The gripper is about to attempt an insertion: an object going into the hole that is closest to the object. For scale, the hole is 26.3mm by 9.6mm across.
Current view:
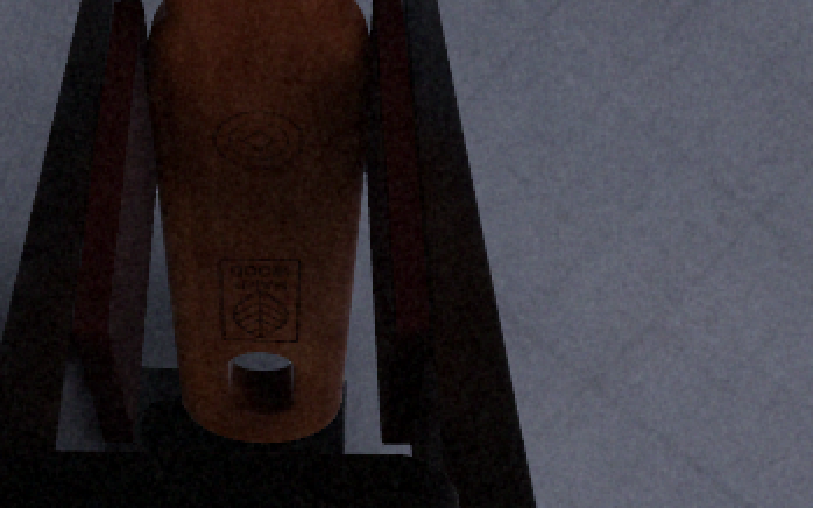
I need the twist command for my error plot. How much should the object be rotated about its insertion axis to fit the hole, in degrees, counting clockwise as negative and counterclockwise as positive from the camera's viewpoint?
-3°
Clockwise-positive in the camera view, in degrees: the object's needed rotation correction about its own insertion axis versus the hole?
3°
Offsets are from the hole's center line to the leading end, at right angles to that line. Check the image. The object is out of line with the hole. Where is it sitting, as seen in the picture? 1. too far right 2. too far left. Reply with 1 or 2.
1
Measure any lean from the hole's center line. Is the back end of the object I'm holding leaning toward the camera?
Yes.
